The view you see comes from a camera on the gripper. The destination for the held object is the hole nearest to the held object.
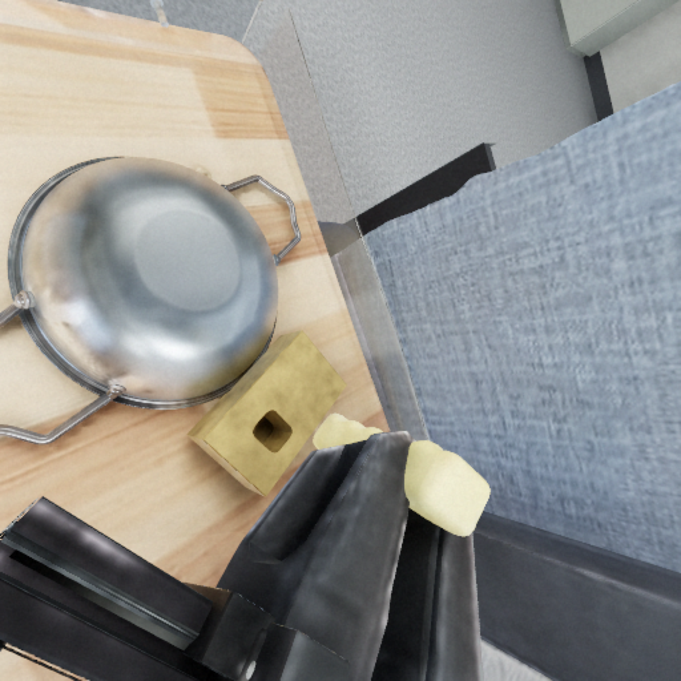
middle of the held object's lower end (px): (334, 437)
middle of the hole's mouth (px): (273, 431)
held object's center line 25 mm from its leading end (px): (376, 456)
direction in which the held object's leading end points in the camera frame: [-0.43, 0.05, 0.90]
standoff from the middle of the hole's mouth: 40.1 mm
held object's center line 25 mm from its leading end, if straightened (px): (394, 446)
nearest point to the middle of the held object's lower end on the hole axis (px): (334, 442)
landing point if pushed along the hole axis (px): (273, 427)
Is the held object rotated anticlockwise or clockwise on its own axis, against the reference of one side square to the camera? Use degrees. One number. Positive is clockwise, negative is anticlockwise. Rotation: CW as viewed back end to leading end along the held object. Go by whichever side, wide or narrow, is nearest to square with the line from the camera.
+11
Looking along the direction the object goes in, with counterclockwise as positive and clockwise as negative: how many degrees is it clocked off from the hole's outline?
8°
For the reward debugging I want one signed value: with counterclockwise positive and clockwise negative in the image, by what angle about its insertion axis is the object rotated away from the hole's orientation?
8°
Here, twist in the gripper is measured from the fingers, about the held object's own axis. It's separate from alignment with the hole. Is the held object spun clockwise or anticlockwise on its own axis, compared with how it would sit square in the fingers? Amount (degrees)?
3° anticlockwise
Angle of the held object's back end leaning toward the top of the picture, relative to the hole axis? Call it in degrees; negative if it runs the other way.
-7
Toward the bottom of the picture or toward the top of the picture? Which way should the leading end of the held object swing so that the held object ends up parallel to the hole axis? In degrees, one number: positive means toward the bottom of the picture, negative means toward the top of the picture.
+7
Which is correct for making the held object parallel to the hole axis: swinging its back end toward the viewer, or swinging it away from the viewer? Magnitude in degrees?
12° away
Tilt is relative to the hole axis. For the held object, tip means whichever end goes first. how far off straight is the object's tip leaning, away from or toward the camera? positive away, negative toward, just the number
+12°
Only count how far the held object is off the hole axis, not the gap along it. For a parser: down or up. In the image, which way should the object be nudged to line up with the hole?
down
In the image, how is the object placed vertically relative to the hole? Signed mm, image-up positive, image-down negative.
+1.6 mm
